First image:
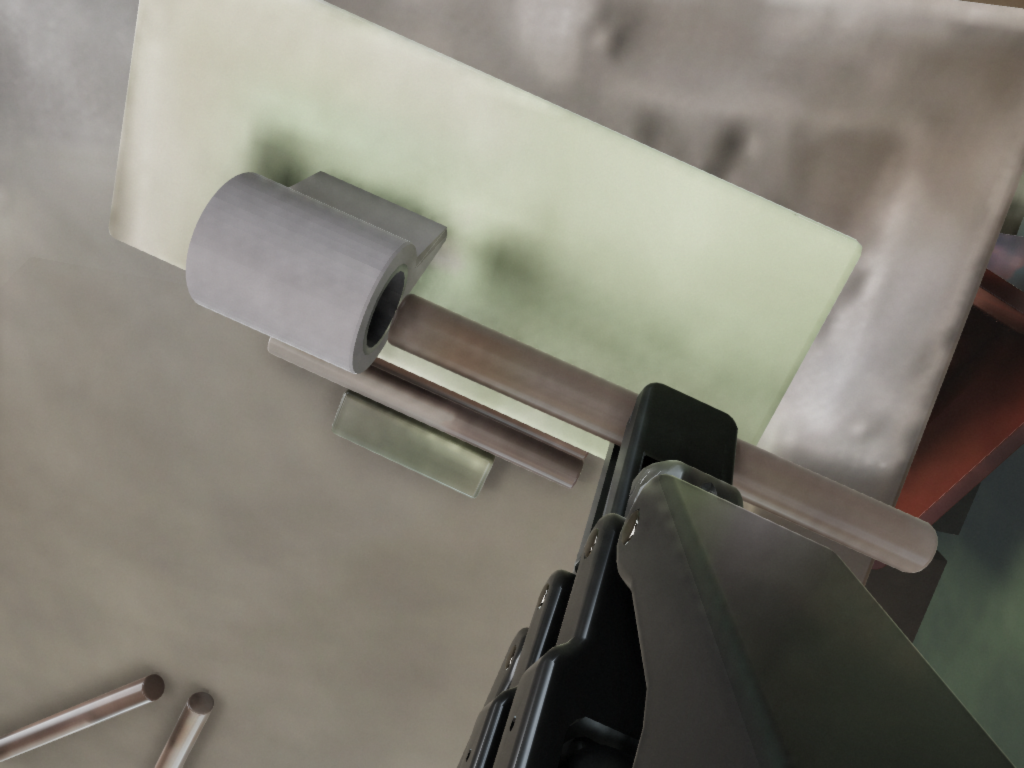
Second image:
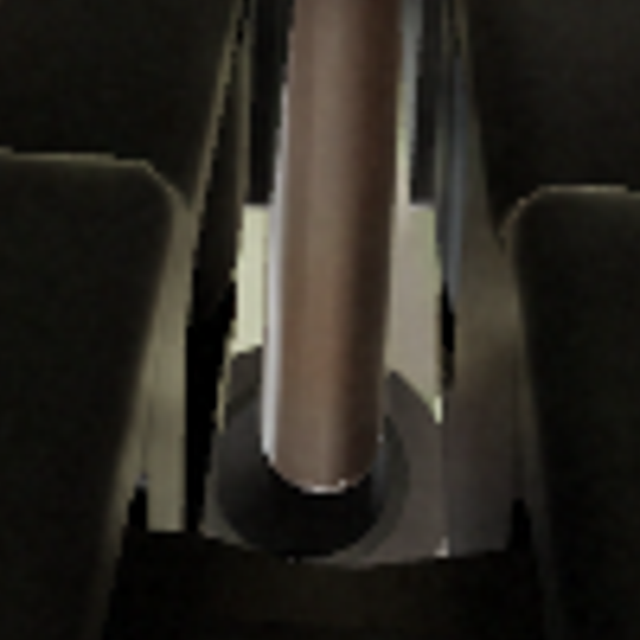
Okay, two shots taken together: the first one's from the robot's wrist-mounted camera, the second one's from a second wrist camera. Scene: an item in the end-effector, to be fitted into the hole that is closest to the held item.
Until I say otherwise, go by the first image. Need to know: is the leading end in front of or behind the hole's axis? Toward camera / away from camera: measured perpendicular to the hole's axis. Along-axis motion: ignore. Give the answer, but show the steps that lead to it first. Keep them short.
The first image: leading end at (398, 317), hole at (386, 309)
The second image: leading end at (321, 437), hole at (301, 468)
Let g be the gap along the axis, d the offset away from the first image's camera, and s the offset downward in the first image
s ≈ 0.4 mm
In the first image it looks 2.9 mm out along the axis: 0.97 g + 0.23 d = 2.9
In the second image it looks 1.9 mm across the axis (right is positive): 0.76 d + 0.66 s = 1.9
Solving: g = 2.5 mm, d = 2.2 mm
Answer: Behind

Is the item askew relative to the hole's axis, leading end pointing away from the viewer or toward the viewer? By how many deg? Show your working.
Leading end at (398, 317)
50 mm back along its center line: (607, 410)
If it were straight, that would be at (608, 411)
The difference has a component of 0.8 px away from the viewer
At about 0.68 px/mm, that's 0.8 / 0.68 = 1.2 mm
Its tail end leans asin(1.2 / 50) = 1° that way, so its leading end points toward the viewer
Answer: Toward, 1°
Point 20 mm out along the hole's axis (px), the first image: (471, 347)
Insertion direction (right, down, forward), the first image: [-0.91, -0.41, 0.01]
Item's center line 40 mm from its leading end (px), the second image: (336, 81)
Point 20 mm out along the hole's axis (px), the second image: (304, 299)
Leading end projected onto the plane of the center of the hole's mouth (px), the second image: (321, 457)
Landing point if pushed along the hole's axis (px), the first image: (387, 312)

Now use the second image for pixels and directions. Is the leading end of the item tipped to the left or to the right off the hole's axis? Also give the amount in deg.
Left, 1°

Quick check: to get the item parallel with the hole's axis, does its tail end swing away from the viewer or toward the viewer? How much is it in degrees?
Toward, 1°
